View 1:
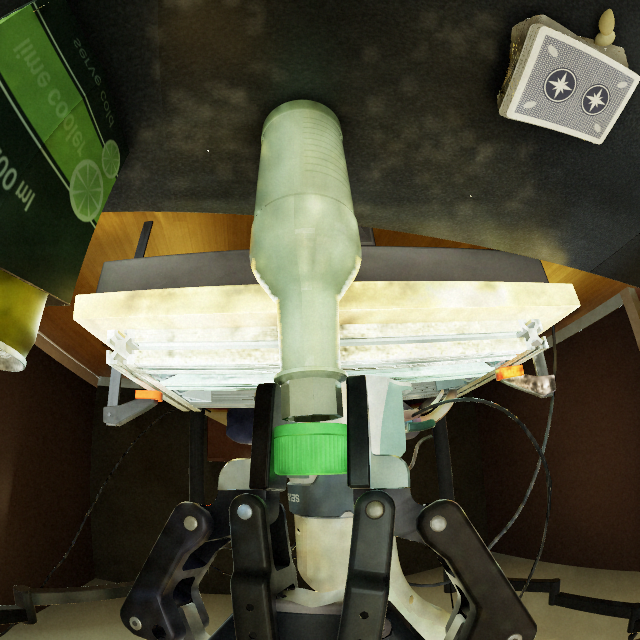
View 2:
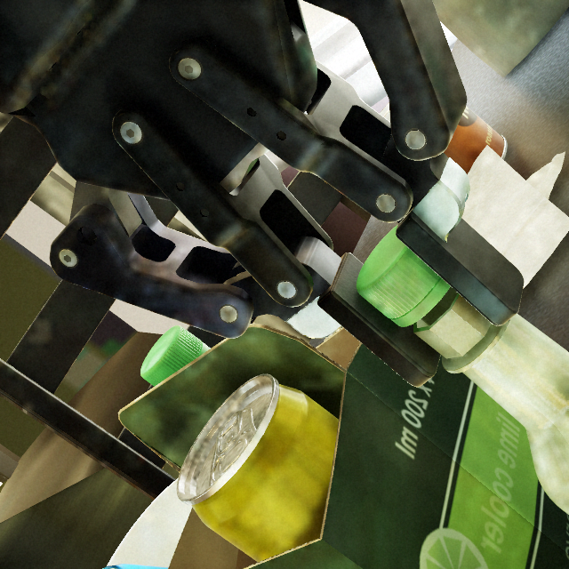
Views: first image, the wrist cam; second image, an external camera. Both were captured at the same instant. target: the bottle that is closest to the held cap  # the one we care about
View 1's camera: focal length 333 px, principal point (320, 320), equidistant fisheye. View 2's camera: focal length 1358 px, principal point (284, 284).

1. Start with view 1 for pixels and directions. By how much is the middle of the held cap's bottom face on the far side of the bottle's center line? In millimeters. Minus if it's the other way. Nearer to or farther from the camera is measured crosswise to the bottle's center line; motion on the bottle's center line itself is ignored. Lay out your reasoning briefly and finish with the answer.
View 1: leading end at (313, 428), bottle at (312, 418)
View 2: leading end at (429, 288), bottle at (438, 301)
Let g be the gap along the axis, d the offset away from view 1's camera, and s the offset to the right in view 1
s ≈ 0.0 mm
In view 1 it looks 3.3 mm out along the axis: 0.99 g + 0.13 d = 3.3
In view 2 it looks -1.3 mm across the axis (down is positive): 0.64 d - 0.77 s = -1.3
Solving: g = 3.6 mm, d = -2.0 mm
Final answer: -2.0
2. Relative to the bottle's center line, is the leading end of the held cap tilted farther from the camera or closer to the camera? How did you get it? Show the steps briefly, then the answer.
If it were straight, the held cap would be seen about 84° from end-on
It's seen about 82° from end-on
Its rear end leans 84 - 82 = 2° closer to the camera, so its leading end points farther from the camera
Final answer: Farther
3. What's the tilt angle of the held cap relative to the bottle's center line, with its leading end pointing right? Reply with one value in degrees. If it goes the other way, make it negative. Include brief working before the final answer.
Leading end at (313, 428)
10 mm back along its center line: (313, 457)
If it were straight, that would be at (314, 457)
The difference has a component of 0.8 px left
At about 3.05 px/mm, that's 0.8 / 3.05 = 0.3 mm
Its rear end leans asin(0.3 / 10) = 2° that way, so its leading end points right
Final answer: 2
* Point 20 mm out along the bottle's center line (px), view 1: (315, 476)
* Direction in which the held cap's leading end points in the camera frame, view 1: [-0.03, -0.89, 0.45]
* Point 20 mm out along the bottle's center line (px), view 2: (383, 256)
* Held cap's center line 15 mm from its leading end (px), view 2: (388, 254)
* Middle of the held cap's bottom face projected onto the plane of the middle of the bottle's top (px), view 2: (439, 296)
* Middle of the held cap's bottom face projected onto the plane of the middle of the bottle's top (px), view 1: (312, 417)
